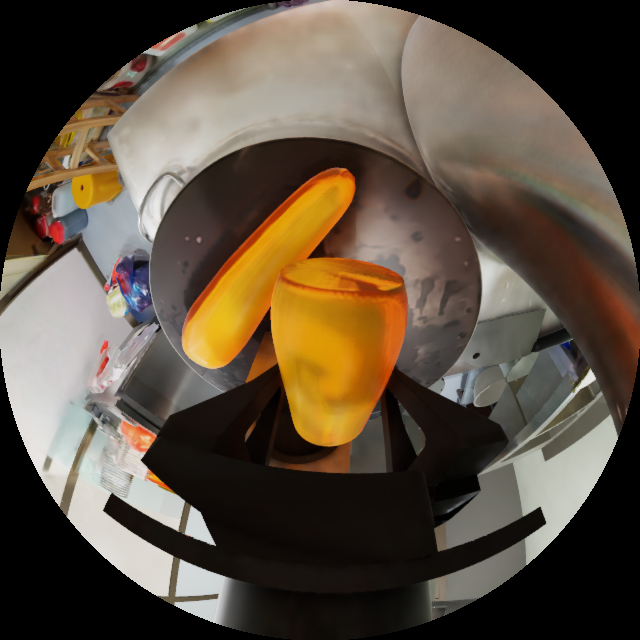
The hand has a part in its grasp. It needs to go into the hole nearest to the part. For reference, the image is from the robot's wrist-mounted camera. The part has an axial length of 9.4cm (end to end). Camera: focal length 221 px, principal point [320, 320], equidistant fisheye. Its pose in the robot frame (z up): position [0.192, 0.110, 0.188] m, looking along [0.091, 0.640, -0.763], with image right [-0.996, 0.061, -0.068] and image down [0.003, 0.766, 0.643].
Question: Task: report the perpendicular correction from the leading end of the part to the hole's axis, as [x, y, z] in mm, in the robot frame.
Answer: [19.3, -1.4, 0.8]
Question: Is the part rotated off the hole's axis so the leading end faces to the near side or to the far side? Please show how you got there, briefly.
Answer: If it were straight, the part would be seen about 24° from end-on
It's seen about 35° from end-on
Its tail end leans 35 - 24 = 11° to the far side, so its leading end points to the near side
Final answer: Near side
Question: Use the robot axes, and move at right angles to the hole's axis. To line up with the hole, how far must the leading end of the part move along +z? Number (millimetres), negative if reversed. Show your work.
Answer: Move right ≈ -19.3 mm, along [-0.99, 0.07, -0.09]
Move to the far side ≈ 1.0 mm, along [0.09, -0.01, -1.00]
z: -19.3 × -0.09 + 1.0 × -1.0 = 0.7 mm
Final answer: 0.7
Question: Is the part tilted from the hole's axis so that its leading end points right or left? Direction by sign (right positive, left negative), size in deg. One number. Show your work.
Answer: Leading end at [329, 418]
50 mm back along its center line: [336, 359]
If it were straight, that would be at [335, 373]
The difference has a component of 2.8 px right
At about 2.11 px/mm, that's 2.8 / 2.11 = 1.3 mm
Its tail end leans asin(1.3 / 50) = 1° that way, so its leading end points left
Final answer: -1
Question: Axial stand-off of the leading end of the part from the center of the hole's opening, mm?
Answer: 12.4 mm
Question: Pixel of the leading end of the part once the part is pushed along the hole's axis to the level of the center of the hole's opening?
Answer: [328, 426]
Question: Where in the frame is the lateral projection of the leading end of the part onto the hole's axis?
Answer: [299, 417]
